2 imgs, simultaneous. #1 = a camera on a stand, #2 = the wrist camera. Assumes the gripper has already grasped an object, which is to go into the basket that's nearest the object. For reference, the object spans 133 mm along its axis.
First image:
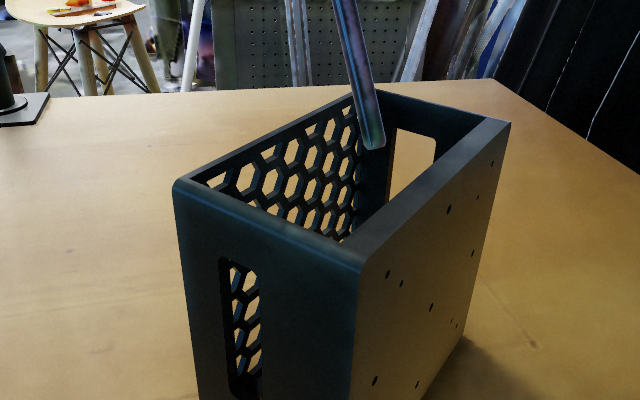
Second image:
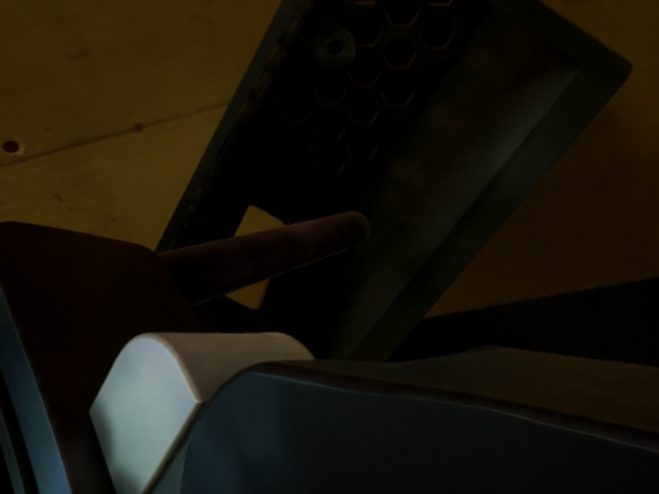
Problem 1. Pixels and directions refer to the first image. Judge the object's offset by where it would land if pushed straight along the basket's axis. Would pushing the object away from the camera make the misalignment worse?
No
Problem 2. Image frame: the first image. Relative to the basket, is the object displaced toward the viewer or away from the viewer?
Toward the viewer
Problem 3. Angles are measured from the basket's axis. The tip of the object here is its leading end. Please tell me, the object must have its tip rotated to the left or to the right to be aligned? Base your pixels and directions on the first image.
To the left.
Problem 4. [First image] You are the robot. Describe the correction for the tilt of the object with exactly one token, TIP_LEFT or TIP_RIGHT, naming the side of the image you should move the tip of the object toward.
TIP_LEFT
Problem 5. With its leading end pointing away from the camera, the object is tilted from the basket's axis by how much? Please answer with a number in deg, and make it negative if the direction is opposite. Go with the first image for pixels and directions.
-21
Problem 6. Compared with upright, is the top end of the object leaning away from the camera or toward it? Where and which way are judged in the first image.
away
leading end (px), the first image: [376, 148]
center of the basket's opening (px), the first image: [357, 144]
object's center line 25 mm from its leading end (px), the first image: [362, 84]
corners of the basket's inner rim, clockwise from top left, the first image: [188, 179], [367, 87], [487, 117], [340, 243]
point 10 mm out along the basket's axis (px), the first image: [359, 121]
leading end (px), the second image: [357, 228]
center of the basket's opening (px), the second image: [331, 199]
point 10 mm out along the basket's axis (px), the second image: [327, 216]
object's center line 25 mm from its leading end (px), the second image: [320, 239]
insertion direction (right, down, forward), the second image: [0.11, -0.51, 0.86]
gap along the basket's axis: 2 mm
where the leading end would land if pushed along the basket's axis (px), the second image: [357, 224]
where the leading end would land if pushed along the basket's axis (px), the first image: [375, 153]
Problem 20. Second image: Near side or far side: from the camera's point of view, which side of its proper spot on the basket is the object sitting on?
Far side
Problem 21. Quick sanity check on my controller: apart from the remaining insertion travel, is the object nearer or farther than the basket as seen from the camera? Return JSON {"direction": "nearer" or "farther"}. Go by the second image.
{"direction": "farther"}
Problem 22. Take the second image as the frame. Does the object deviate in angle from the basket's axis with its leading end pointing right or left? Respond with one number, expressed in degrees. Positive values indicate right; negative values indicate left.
+20
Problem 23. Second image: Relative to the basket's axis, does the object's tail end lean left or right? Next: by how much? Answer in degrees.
20° left
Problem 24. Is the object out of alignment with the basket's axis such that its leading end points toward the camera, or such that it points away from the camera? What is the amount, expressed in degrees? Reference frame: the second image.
19° away
